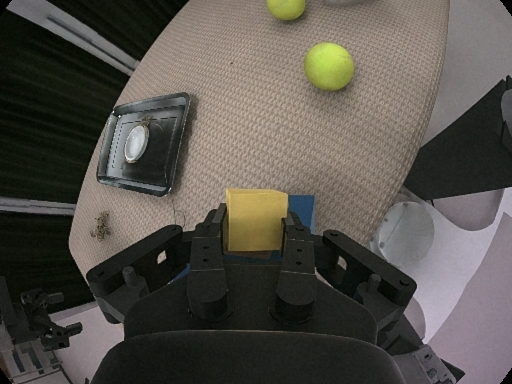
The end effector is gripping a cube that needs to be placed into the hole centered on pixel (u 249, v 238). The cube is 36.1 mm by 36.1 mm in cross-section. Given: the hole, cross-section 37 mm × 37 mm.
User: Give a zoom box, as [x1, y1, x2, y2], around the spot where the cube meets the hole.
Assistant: [150, 170, 330, 350]
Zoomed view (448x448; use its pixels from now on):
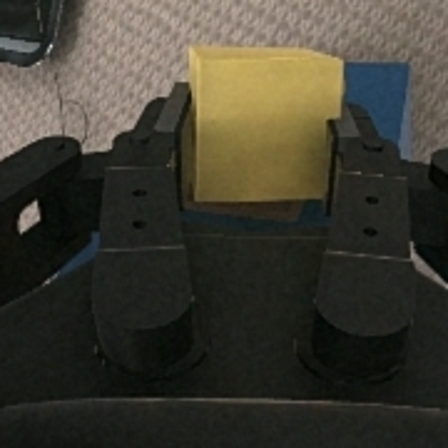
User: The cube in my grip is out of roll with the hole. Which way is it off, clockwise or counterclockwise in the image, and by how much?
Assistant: Counterclockwise, by 29°.
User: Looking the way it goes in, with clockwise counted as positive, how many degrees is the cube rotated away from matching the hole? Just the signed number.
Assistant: -29
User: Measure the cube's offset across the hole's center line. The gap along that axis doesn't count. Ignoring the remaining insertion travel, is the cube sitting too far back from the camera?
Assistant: No.
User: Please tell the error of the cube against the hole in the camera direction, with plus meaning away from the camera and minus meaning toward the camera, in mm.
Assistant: -22 mm
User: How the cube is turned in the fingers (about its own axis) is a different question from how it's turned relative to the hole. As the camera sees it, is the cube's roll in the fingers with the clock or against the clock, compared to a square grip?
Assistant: against the clock
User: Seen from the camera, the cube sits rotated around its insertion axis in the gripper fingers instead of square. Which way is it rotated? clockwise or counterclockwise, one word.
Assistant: counterclockwise
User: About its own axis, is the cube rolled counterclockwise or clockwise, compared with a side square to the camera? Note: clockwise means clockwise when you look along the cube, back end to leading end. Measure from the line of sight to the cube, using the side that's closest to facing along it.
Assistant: Counterclockwise
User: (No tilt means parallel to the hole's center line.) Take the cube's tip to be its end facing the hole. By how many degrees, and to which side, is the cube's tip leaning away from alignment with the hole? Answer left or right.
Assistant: 11 degrees, left
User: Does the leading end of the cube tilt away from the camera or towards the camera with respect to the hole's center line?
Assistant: Towards
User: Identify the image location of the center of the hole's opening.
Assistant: [248, 171]
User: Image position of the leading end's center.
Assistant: [254, 179]
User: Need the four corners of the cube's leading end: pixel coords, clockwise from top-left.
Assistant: [187, 162], [300, 160], [336, 198], [195, 203]
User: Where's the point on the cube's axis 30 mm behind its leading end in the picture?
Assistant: [258, 74]
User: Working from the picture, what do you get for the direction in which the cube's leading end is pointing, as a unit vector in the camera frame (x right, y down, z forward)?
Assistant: [-0.04, 1.00, 0.08]
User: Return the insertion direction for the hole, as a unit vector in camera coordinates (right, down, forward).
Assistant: [0.13, 0.91, 0.39]
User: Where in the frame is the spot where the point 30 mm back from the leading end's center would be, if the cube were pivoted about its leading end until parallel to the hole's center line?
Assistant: [238, 85]
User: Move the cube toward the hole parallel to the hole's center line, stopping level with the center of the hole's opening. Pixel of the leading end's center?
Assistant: [260, 211]
